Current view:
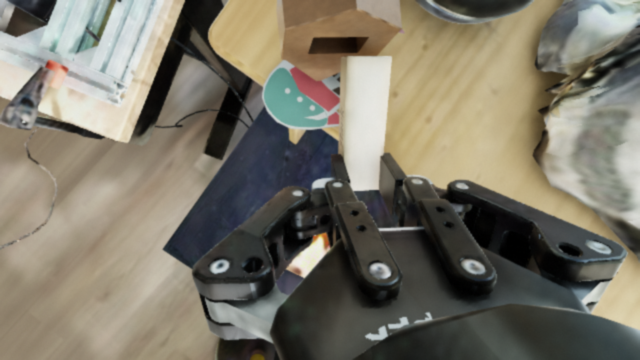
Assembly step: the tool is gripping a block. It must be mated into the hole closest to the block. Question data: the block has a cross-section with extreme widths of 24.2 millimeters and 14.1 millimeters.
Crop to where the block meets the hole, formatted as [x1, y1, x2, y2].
[220, 0, 440, 220]
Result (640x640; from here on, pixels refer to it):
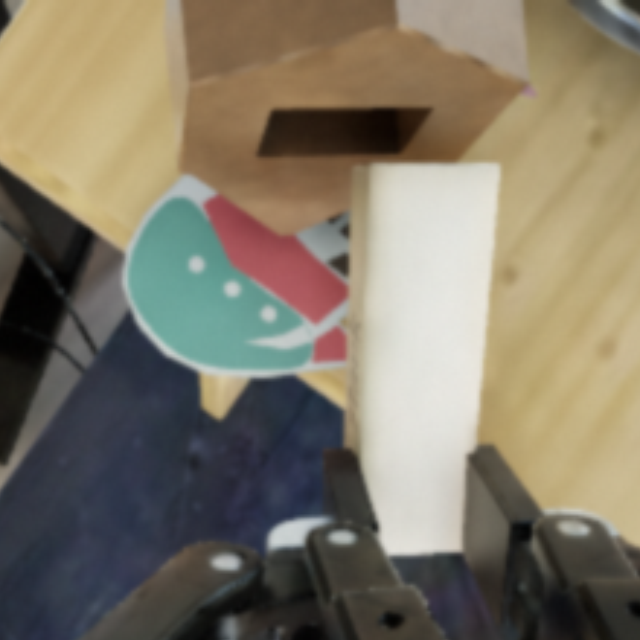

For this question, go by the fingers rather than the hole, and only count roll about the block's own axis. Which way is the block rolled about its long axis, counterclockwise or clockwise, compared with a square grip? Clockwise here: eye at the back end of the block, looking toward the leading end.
clockwise

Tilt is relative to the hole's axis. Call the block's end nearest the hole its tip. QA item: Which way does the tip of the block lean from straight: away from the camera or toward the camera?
The tip leans 19° toward the camera.

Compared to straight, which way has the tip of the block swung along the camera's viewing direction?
Toward the camera

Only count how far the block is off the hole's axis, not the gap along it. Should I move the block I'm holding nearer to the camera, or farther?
I should move it nearer.

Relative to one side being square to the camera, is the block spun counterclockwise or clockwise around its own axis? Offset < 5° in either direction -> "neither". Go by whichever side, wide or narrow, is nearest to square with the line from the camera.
clockwise

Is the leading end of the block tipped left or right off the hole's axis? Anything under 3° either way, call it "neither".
right

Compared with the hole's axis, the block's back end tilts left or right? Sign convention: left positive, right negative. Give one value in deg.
8

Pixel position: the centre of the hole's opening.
[341, 133]

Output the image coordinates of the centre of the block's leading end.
[423, 165]

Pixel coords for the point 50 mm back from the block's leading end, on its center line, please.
[408, 430]

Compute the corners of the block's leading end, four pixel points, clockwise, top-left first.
[350, 166], [368, 162], [501, 163], [473, 166]

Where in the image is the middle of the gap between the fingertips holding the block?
[405, 490]

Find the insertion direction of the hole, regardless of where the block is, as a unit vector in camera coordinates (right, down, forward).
[-0.10, -0.99, -0.03]

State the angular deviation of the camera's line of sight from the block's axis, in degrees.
88°

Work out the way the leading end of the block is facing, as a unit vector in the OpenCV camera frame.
[0.00, -0.93, -0.37]

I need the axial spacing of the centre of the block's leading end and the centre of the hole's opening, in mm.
6.0 mm

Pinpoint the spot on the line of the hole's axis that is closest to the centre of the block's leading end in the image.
[344, 167]

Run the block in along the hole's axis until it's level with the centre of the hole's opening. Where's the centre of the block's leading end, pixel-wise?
[420, 131]
